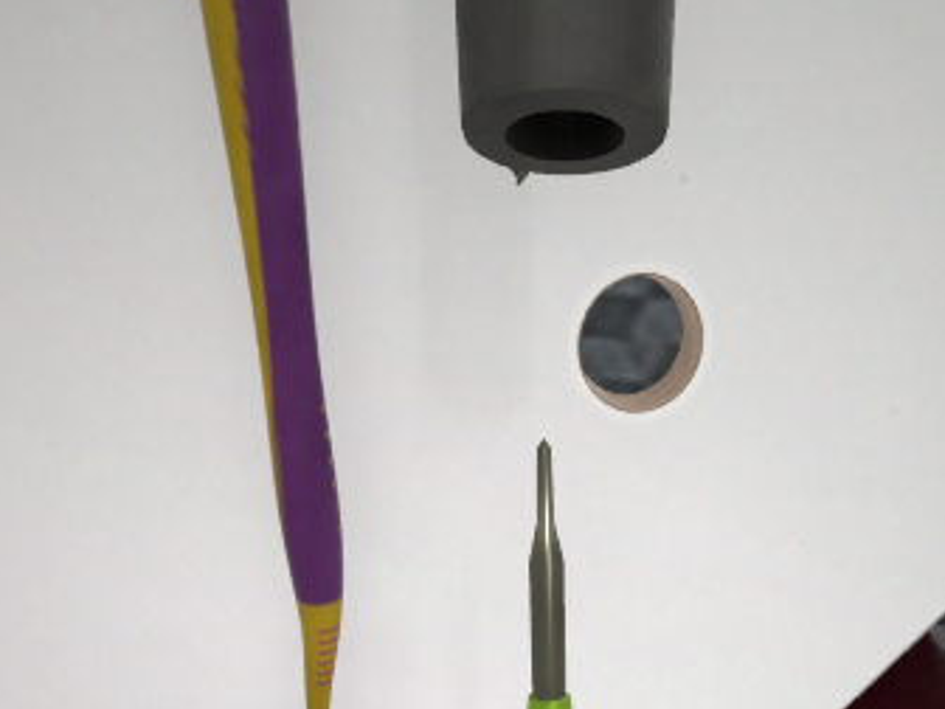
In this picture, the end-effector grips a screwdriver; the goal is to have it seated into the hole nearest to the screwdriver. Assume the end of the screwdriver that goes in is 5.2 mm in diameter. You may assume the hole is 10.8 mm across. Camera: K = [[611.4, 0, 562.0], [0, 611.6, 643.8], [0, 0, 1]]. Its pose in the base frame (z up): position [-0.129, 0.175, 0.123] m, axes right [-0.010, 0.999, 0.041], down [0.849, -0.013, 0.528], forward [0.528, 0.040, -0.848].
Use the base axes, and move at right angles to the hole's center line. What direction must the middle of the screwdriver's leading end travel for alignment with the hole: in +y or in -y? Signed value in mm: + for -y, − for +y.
-2

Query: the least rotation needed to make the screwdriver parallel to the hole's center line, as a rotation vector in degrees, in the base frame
[0, 9, -1]

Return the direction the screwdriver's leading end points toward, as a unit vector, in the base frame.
[-0.94, -0.01, -0.35]

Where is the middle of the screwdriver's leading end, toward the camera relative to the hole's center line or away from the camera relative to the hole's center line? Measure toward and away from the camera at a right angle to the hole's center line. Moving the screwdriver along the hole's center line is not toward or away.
Toward

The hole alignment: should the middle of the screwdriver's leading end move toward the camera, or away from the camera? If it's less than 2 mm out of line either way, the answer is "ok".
Away

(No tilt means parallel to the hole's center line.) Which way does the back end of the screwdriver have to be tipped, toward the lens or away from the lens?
Away from the lens

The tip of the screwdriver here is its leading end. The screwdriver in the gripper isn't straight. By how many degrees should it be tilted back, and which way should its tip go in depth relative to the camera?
9°, tip toward the camera

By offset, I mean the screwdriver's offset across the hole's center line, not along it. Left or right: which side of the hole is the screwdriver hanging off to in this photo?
left

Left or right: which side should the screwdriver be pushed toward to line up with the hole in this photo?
right

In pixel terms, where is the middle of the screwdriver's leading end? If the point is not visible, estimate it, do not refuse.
[543, 437]

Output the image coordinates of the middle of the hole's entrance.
[564, 138]

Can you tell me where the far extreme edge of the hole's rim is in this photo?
[564, 161]

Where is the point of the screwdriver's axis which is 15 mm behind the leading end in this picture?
[547, 591]

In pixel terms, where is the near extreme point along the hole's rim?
[565, 109]

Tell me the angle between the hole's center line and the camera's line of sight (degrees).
71

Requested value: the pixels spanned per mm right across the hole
11.2

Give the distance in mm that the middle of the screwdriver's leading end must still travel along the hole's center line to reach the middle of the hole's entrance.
25 mm

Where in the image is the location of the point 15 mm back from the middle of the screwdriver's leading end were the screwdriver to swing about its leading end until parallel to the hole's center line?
[545, 587]

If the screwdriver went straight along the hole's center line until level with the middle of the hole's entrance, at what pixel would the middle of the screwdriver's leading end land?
[541, 114]
